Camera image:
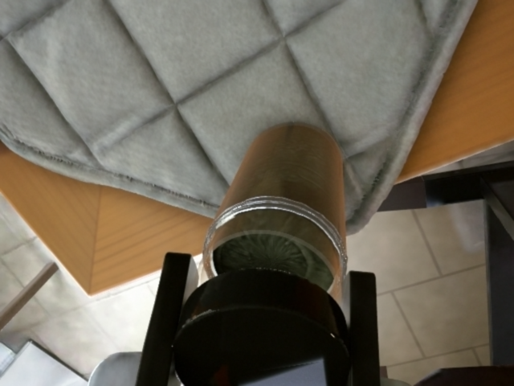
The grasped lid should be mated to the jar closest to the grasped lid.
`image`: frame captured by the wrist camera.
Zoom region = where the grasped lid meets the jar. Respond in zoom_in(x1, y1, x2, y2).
zoom_in(130, 116, 400, 386)
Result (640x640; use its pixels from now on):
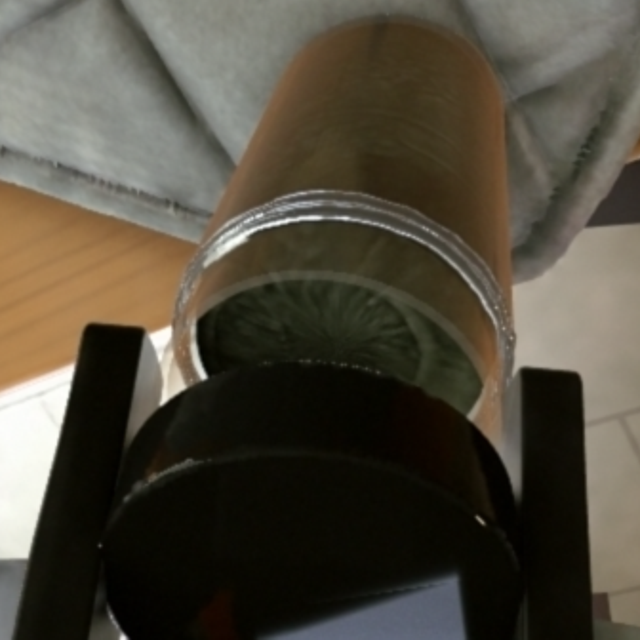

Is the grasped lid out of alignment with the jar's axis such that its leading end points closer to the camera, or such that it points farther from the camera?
closer

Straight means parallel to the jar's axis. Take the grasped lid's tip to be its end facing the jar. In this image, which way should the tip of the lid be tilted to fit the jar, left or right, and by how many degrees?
Right, 5 degrees

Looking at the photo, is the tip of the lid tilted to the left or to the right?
To the left.

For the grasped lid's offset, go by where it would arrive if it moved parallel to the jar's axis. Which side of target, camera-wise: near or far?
Far.

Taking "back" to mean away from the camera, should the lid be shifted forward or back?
forward

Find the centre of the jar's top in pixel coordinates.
(324, 417)

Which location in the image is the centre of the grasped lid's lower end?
(315, 507)

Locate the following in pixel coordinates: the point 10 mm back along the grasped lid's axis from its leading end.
(308, 583)

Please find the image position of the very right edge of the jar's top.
(498, 456)

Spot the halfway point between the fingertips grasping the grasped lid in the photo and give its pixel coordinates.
(325, 359)

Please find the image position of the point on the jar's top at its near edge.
(354, 272)

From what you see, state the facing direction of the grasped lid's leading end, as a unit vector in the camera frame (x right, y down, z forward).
[0.08, -0.52, 0.85]

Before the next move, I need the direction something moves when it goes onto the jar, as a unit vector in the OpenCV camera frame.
[0.16, -0.45, 0.88]

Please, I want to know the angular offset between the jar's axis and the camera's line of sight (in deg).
42 degrees

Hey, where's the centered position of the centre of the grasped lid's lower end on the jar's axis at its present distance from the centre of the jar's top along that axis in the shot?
(317, 448)

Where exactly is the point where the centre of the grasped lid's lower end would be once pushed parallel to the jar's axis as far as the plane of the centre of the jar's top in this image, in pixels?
(321, 475)

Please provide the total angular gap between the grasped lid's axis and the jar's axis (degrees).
6 degrees
